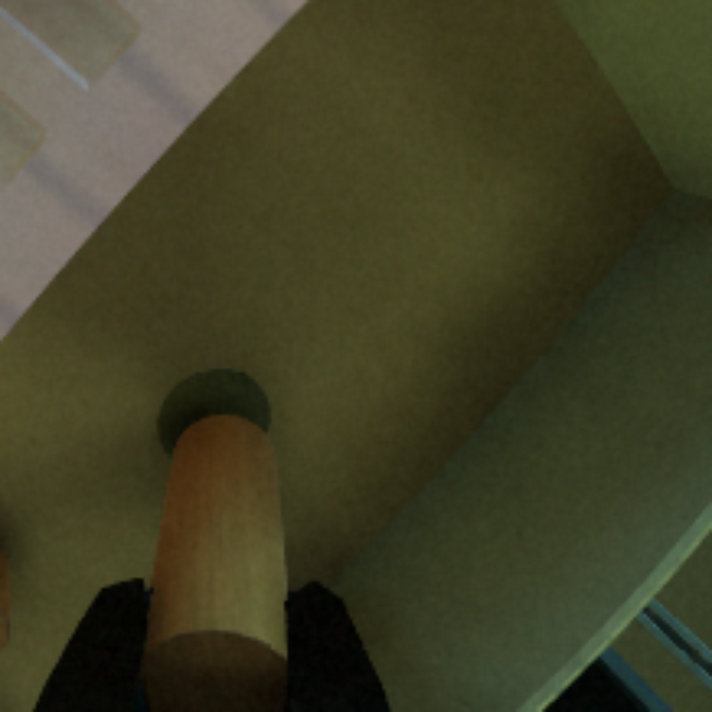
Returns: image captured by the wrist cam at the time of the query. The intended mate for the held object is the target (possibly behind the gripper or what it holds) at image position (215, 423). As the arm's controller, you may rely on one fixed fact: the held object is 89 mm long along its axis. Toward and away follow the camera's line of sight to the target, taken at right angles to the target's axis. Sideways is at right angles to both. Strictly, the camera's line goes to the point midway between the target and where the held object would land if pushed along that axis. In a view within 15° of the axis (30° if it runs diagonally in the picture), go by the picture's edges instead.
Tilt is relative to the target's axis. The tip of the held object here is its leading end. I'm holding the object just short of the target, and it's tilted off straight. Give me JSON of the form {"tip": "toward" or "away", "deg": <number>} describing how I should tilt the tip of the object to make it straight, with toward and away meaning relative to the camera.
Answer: {"tip": "toward", "deg": 7}
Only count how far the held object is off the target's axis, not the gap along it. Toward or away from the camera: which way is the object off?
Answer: Away from the camera
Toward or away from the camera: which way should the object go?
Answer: Toward the camera
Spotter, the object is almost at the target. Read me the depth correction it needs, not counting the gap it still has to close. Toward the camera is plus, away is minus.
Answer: +6.0 mm
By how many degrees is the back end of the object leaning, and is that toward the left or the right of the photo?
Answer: 13°, toward the left.
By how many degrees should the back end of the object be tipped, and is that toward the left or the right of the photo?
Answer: 13°, toward the right.
